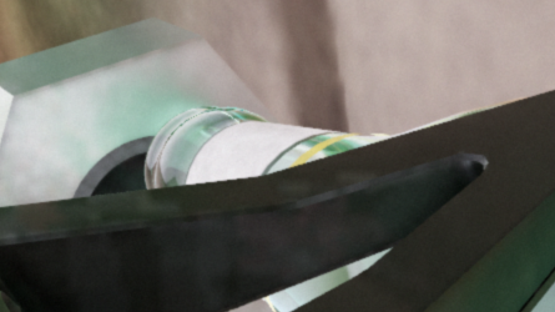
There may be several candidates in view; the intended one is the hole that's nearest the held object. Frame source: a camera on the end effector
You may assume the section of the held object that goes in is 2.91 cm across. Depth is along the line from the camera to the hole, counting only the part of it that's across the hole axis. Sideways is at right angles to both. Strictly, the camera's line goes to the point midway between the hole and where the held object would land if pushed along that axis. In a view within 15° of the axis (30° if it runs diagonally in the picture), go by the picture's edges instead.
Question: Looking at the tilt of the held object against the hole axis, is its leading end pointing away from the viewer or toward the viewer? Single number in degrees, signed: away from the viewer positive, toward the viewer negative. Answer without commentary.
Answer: +5
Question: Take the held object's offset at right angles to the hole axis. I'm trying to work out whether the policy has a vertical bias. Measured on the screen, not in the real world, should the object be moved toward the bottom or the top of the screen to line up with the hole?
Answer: Bottom
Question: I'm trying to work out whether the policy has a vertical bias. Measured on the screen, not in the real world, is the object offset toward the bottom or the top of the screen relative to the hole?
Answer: Top
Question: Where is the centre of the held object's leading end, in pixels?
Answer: (199, 164)
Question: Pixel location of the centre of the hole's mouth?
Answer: (149, 218)
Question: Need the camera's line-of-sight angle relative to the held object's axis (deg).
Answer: 27°
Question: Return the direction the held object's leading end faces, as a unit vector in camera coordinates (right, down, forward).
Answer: [-0.57, -0.14, 0.81]
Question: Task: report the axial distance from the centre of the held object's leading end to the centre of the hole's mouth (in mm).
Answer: 6.5 mm
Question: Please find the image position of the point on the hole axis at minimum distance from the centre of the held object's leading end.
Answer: (162, 227)
